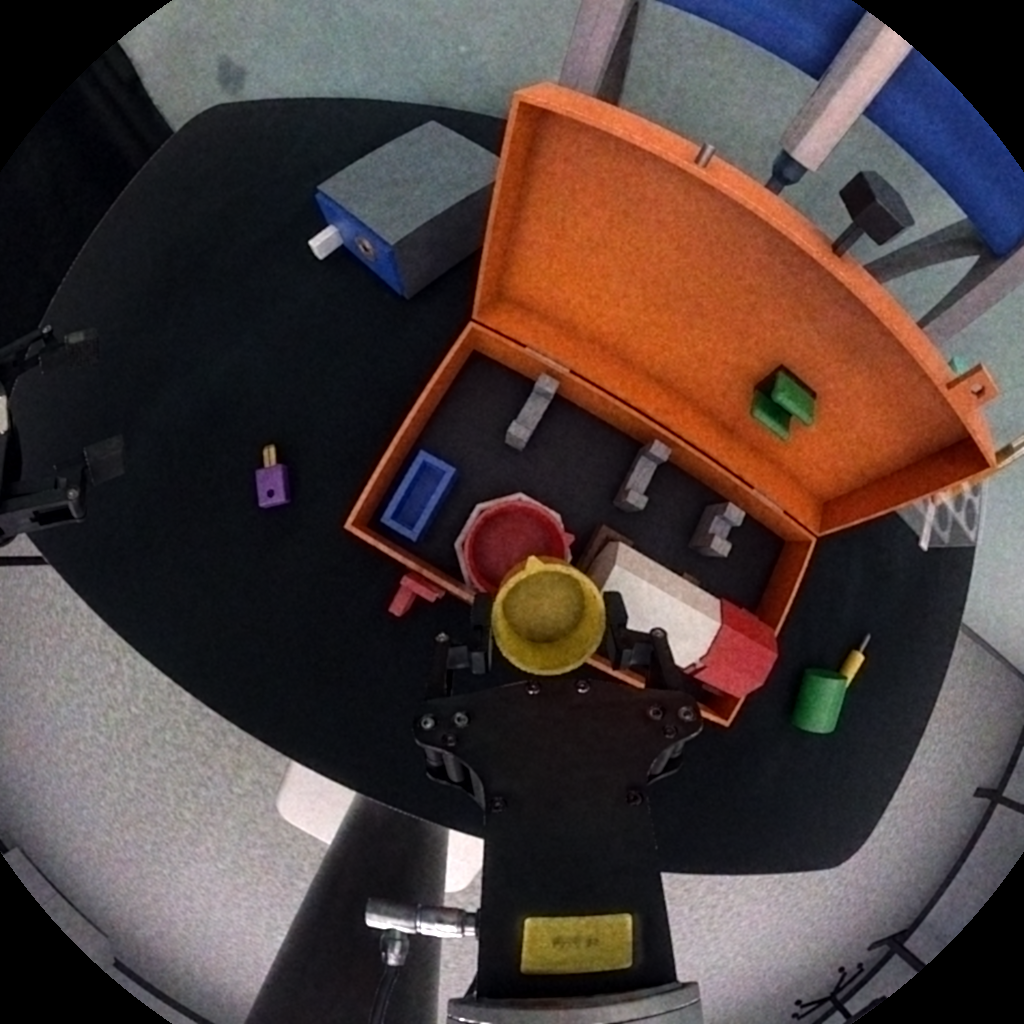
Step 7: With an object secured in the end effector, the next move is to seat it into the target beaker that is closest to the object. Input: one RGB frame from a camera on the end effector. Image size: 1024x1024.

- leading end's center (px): [543, 602]
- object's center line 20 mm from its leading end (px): [545, 610]
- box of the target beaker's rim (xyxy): [468, 504, 563, 600]
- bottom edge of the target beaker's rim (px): [516, 600]
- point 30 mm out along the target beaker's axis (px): [521, 554]
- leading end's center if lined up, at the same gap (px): [517, 553]
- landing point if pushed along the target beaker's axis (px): [541, 600]
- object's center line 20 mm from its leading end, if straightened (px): [549, 608]
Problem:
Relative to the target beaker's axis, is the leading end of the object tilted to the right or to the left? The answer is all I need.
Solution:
right
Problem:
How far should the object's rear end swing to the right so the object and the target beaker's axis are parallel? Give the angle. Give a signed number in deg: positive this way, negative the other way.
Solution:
4
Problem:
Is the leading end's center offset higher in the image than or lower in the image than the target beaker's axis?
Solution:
lower
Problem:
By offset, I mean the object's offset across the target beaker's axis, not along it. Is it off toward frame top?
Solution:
No
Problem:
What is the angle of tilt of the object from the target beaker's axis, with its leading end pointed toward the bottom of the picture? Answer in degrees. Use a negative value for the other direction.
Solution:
-2
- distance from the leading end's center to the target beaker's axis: 2.87 cm
